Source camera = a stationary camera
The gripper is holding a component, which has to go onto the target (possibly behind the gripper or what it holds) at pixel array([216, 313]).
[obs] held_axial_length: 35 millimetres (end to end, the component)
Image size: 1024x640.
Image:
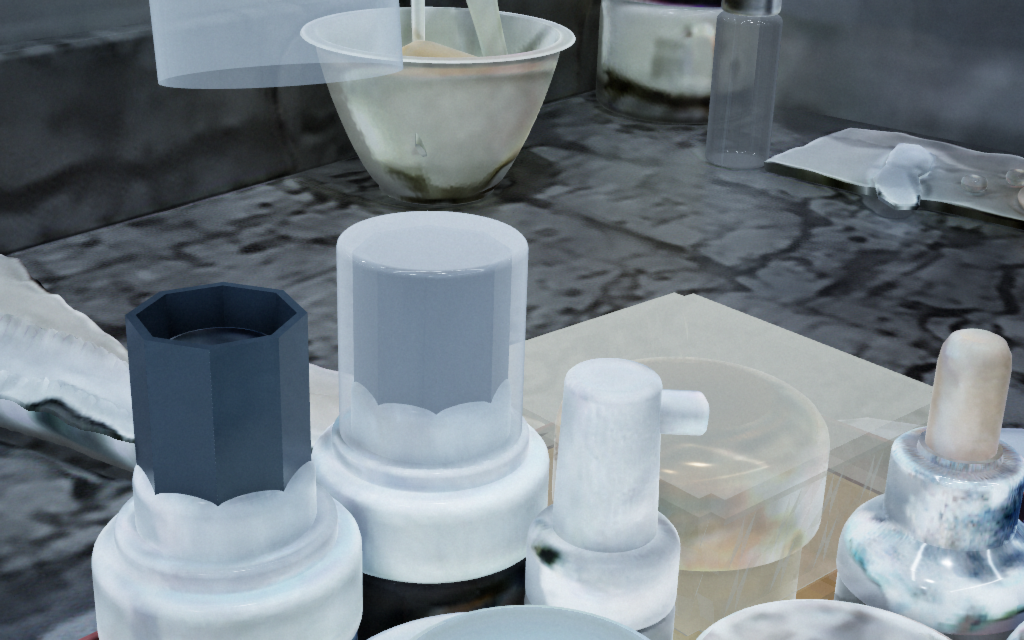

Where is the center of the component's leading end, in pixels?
[282, 74]
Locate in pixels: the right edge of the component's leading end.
[402, 67]
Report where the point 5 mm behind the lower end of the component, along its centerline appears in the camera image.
[278, 35]
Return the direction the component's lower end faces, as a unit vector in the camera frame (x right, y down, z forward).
[0.05, 0.96, 0.26]
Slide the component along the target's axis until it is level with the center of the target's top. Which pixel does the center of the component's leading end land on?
[290, 340]
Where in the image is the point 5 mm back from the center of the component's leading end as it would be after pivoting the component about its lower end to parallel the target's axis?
[280, 36]
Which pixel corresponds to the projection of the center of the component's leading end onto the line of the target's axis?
[203, 57]
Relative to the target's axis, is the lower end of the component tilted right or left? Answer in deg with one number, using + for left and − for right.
-3.1
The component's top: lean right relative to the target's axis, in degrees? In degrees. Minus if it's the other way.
-3.1
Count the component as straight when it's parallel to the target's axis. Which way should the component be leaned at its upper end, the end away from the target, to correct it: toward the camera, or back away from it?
Toward the camera
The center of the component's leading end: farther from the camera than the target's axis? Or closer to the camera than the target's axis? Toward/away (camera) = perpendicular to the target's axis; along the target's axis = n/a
closer
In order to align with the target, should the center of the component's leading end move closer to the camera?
no
